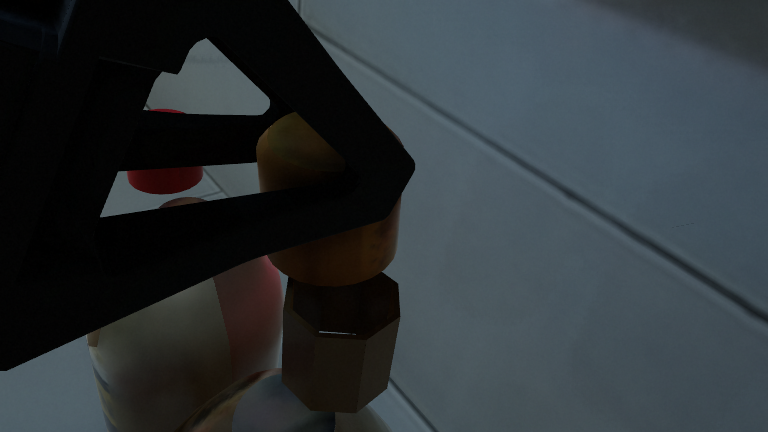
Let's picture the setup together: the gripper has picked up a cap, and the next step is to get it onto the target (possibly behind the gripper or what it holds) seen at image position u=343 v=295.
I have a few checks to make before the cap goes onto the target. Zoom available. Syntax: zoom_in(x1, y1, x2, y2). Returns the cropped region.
zoom_in(220, 150, 490, 420)
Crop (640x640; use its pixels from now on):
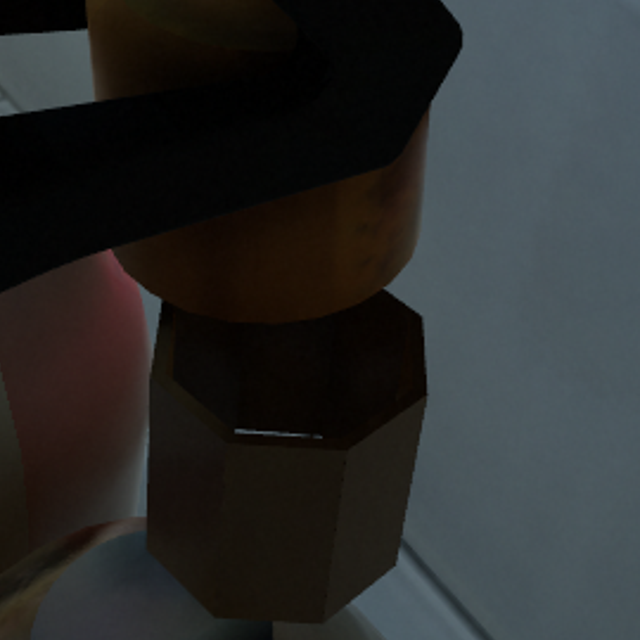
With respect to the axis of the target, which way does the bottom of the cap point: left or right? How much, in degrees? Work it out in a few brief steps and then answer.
Bottom at (264, 211)
20 mm back along its center line: (268, 52)
If it were straight, that would be at (277, 51)
The difference has a component of 8.6 px left
At about 10.32 px/mm, that's 8.6 / 10.32 = 0.8 mm
Its top leans asin(0.8 / 20) = 2° that way, so its bottom points right
=> 2° right
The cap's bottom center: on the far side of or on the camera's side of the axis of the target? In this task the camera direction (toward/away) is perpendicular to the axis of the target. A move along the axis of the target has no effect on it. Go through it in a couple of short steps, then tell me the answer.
Bottom at (264, 211), target at (291, 345)
Gap along the axis ≈ 4.1 mm
Pushed straight on, it lands at (261, 241)
Its miss has a component of 100.9 px away from the camera
Scale that way ≈ 6.49 px/mm
Offset = 100.9 / 6.49 = 15.5 mm
=> far side
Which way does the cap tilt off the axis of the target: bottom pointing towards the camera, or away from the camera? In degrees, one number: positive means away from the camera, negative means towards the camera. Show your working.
If it were straight, the cap would be seen about 51° from end-on
It's seen about 51° from end-on
Its top leans 51 - 51 = 0°
=> 0
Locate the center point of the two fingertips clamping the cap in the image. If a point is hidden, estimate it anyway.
(325, 19)
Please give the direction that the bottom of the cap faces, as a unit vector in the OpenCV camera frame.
[-0.07, 0.80, 0.60]
